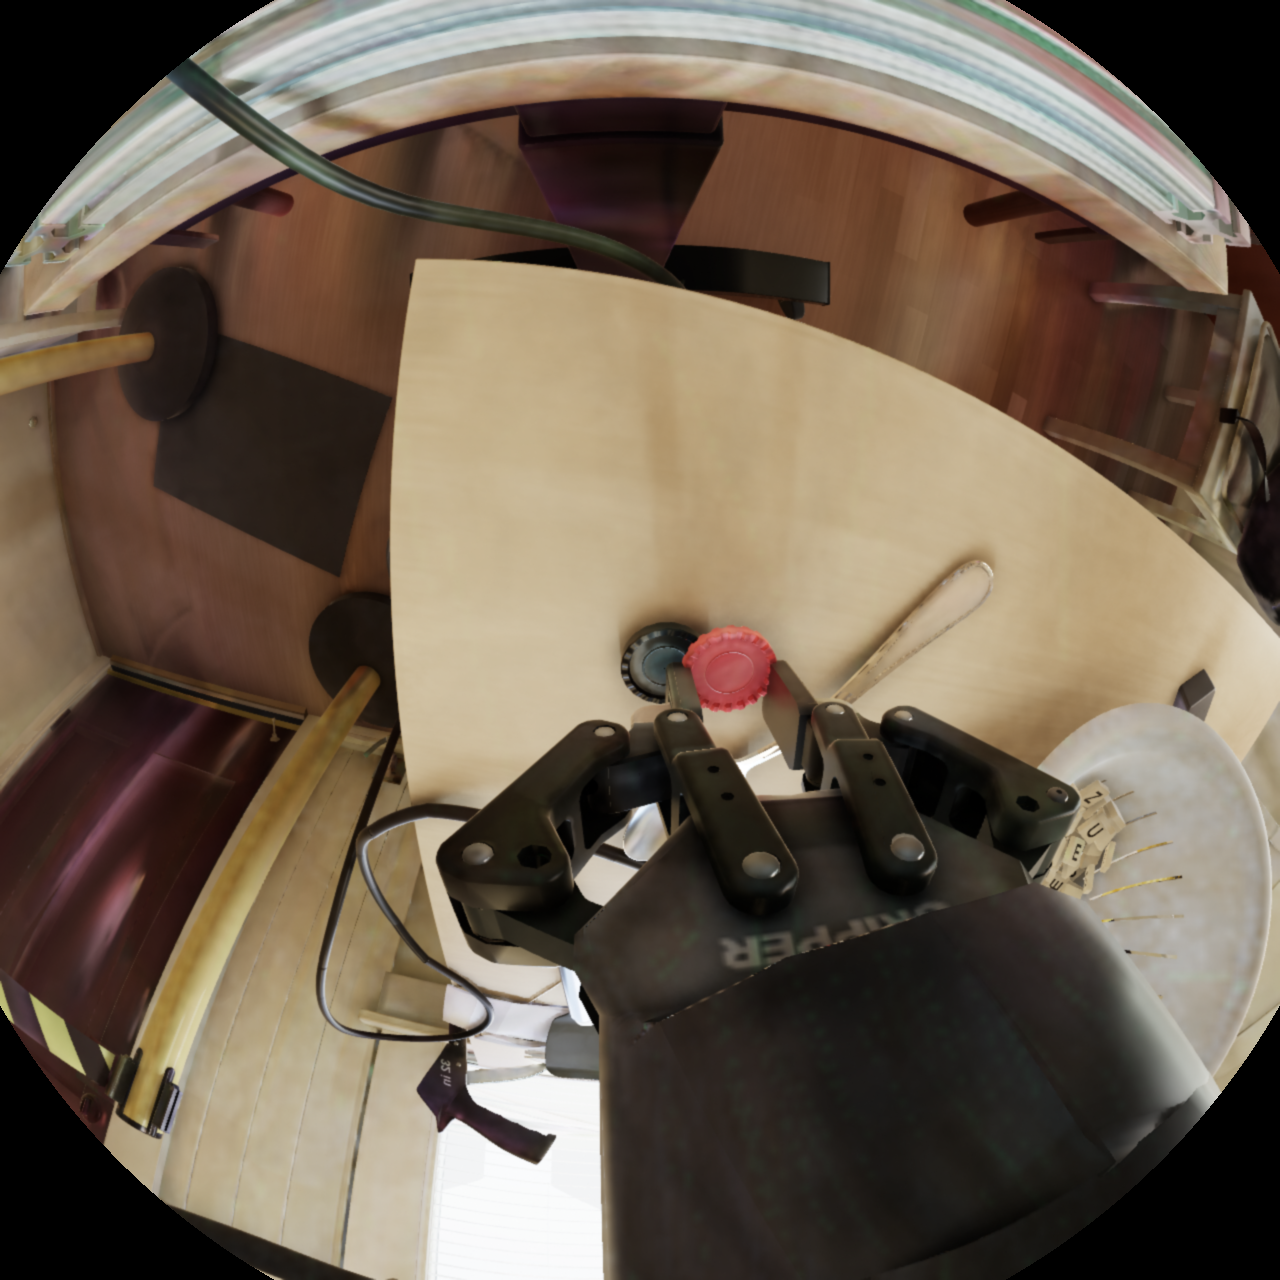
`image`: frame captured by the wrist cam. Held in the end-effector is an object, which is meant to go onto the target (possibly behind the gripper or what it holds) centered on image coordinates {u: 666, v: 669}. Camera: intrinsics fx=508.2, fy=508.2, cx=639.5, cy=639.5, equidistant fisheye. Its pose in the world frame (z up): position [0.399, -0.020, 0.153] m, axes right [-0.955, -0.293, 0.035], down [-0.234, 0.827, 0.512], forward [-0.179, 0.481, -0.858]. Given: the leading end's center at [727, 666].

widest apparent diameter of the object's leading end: 94 px
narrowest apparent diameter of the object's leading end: 77 px
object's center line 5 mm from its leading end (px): [730, 674]
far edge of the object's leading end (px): [734, 702]
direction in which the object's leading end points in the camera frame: [-0.05, -0.51, 0.86]
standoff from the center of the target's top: 7.5 mm
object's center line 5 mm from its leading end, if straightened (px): [730, 674]
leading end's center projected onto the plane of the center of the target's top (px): [723, 654]
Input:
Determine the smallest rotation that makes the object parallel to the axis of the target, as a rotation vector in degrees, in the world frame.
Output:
[0, 0, 0]
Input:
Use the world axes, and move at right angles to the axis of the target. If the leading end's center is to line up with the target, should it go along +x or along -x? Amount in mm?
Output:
17.4 mm +x
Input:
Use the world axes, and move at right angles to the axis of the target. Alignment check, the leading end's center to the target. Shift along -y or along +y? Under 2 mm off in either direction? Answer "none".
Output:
+y
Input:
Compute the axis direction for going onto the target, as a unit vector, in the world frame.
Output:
[0.00, 0.00, -1.00]
